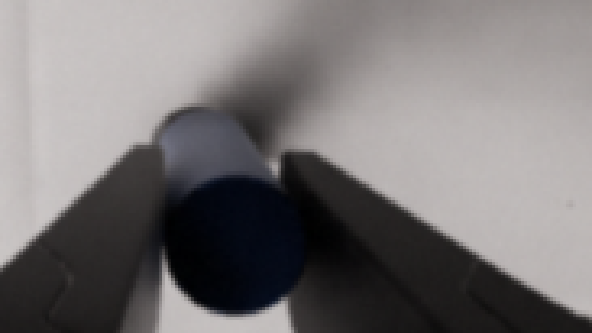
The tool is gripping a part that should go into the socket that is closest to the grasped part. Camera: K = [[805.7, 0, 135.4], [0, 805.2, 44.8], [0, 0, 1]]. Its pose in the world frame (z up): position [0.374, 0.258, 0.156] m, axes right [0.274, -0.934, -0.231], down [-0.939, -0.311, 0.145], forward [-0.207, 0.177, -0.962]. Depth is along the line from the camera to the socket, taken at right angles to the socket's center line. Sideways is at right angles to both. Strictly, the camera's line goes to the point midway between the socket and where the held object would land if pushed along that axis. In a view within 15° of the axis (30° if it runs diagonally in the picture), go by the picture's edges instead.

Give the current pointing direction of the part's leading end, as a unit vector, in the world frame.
[-0.14, 0.19, -0.97]

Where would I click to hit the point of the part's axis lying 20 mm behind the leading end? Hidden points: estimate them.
(215, 183)

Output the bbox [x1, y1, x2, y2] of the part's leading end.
[157, 108, 251, 200]

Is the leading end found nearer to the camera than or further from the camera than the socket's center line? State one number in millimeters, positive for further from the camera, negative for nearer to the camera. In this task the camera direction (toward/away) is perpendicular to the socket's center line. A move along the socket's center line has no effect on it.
-1.3

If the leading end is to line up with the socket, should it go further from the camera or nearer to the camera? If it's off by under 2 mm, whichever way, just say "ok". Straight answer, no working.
ok

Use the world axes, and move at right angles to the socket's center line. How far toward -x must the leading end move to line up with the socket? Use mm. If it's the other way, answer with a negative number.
1.1

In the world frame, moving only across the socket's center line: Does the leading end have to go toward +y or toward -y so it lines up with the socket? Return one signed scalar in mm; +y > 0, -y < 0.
1.3

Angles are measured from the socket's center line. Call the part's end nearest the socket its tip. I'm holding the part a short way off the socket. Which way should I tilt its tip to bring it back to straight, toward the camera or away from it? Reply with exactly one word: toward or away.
toward

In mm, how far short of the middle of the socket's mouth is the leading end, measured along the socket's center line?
2.6 mm

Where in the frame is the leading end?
(204, 155)

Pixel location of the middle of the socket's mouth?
(197, 153)

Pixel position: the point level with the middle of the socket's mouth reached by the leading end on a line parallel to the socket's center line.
(206, 150)

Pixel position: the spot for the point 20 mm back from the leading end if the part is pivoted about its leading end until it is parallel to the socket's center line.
(184, 192)

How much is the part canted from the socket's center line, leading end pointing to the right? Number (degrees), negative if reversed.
-9

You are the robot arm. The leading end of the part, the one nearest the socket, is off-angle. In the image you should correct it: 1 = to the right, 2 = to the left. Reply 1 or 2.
1

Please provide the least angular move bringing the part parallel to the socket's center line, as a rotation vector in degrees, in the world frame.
[-11, -8, 0]
